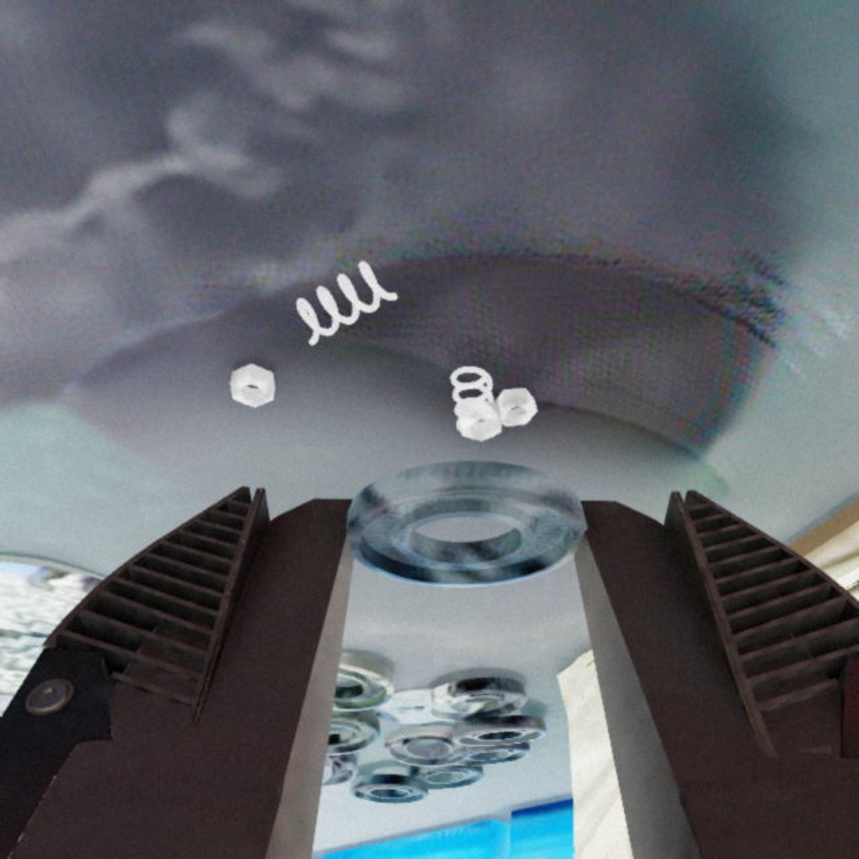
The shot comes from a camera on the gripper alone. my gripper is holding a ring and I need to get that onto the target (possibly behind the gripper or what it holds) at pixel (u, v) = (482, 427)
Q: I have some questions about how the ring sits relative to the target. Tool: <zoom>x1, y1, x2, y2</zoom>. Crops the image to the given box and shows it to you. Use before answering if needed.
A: <zoom>300, 380, 630, 710</zoom>
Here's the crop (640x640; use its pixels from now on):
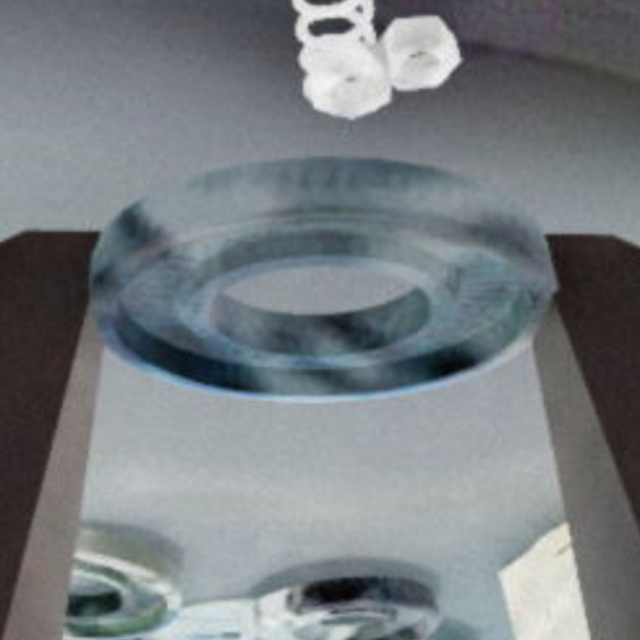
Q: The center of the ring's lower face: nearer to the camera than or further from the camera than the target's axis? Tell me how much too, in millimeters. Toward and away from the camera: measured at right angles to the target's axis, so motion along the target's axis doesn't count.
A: Further, 1.1 mm
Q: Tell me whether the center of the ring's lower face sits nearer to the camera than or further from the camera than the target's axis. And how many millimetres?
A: Further, 1.1 mm
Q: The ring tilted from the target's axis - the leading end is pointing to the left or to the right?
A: Right
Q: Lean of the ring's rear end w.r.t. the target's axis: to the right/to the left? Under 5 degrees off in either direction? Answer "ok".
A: ok
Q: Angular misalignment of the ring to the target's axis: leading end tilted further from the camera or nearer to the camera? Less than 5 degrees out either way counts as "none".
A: Nearer
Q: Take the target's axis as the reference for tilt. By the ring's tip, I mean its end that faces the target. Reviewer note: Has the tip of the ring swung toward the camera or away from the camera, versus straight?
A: The tip has swung 8° toward the camera.
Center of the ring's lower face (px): (318, 270)
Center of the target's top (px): (353, 92)
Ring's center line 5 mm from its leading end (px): (320, 314)
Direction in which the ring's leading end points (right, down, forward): [0.00, -0.84, 0.55]
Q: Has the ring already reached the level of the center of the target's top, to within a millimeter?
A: No
